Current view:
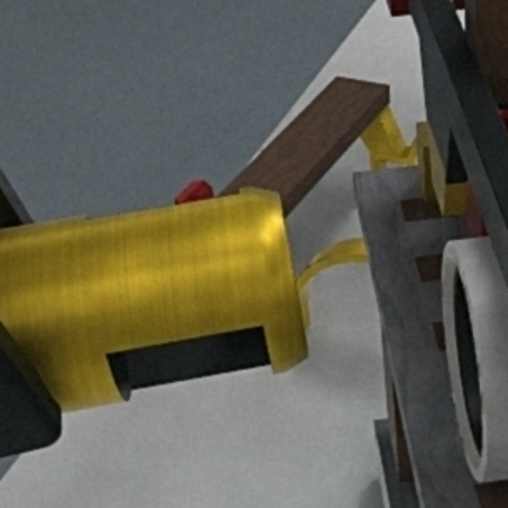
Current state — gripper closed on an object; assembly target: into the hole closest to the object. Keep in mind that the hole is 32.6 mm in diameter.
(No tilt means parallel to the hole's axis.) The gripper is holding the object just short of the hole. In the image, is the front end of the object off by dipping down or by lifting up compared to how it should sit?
up
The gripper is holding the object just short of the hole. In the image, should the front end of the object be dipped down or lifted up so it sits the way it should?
down
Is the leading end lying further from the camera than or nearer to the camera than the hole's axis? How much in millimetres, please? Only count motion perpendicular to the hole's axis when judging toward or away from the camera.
Hard to tell from this view: somewhere between 0 mm and 10 mm further. A closer look or another angle would help.
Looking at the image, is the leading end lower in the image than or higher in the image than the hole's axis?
higher
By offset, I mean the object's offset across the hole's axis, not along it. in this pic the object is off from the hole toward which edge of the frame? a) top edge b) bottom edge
a
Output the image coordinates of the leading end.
[294, 275]
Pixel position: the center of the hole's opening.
[463, 361]
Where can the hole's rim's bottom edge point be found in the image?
[477, 463]
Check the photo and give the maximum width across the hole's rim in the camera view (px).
207 px
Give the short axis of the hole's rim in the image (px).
25 px
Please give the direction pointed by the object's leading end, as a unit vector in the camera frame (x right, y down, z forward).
[0.98, -0.18, 0.09]
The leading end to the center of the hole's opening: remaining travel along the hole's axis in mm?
26 mm
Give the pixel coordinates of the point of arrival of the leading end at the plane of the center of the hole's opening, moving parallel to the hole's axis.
[445, 255]
